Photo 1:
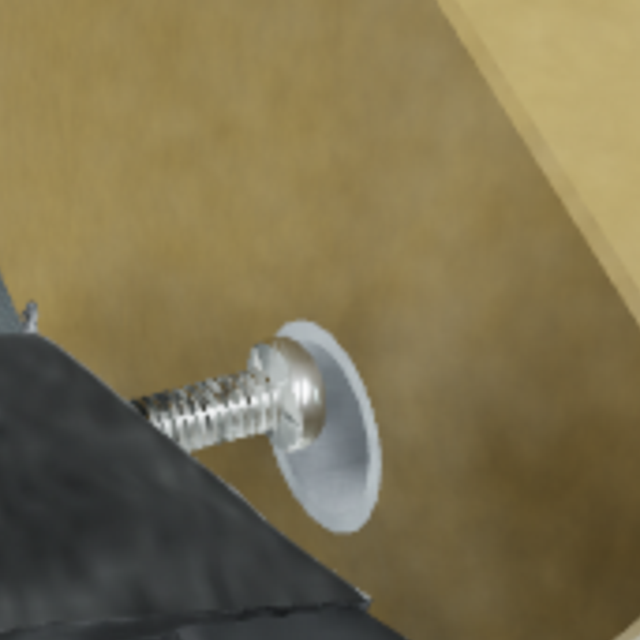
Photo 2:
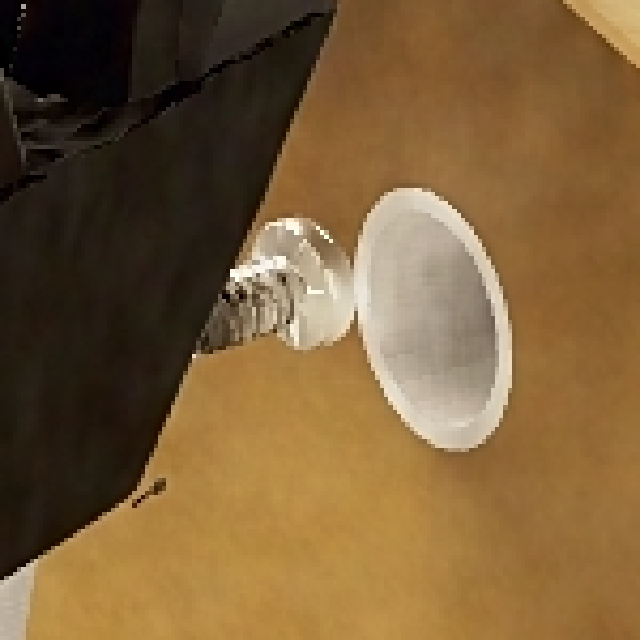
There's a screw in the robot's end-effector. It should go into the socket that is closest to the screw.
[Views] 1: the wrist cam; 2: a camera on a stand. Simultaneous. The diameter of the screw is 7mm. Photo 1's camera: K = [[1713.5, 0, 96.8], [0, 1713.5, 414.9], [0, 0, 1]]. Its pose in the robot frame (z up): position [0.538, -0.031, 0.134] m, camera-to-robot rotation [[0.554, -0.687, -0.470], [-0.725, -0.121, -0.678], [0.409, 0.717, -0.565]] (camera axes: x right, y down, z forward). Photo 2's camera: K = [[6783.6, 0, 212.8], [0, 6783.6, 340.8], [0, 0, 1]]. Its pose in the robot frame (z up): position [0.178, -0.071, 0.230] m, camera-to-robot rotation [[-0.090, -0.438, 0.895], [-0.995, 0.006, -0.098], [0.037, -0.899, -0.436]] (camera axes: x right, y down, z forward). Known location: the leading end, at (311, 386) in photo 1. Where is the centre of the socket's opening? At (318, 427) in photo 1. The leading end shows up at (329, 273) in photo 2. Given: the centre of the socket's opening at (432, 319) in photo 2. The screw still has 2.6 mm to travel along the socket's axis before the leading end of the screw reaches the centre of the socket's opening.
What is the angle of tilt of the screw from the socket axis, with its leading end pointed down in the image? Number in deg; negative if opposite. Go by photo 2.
-4
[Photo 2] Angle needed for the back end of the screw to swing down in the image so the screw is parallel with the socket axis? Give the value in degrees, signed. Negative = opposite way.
-4
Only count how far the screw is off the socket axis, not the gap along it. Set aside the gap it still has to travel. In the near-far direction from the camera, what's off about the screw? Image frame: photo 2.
It's too far from the camera.
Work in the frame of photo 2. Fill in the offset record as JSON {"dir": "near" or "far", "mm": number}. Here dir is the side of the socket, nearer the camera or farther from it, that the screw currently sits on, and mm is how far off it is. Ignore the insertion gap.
{"dir": "far", "mm": 4.5}
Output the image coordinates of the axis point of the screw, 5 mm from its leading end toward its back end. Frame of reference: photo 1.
(238, 405)
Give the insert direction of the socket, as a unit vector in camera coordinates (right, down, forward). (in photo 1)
[0.90, -0.22, 0.37]
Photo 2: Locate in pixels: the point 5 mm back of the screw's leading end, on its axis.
(254, 299)
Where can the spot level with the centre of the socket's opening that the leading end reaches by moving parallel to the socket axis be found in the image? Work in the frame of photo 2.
(369, 263)
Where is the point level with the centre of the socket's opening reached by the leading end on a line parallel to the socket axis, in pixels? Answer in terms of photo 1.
(347, 377)
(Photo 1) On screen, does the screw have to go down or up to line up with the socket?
Down
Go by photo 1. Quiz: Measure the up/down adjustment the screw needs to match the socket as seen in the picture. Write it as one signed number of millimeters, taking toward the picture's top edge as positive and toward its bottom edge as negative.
-2.6 mm
